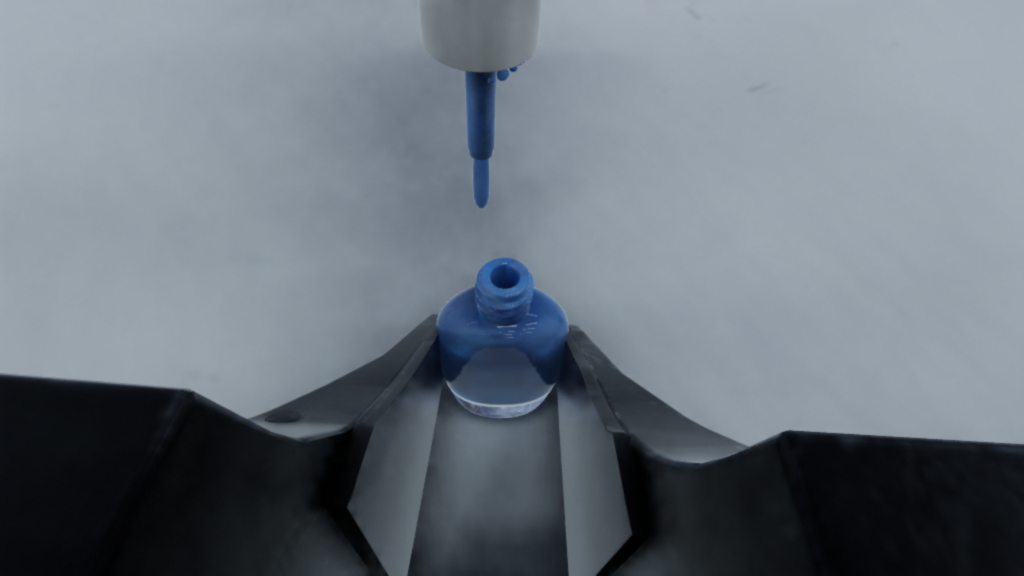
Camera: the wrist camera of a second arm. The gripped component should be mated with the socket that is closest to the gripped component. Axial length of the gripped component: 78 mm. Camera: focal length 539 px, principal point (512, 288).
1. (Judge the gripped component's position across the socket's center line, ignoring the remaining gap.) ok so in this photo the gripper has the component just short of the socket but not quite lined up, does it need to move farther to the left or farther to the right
farther to the right
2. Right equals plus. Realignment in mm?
5.1 mm
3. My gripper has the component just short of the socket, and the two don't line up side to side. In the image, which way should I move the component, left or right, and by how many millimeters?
Right, 5.1 mm
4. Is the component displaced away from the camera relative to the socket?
Yes
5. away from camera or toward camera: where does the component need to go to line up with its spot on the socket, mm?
toward camera, 4.8 mm
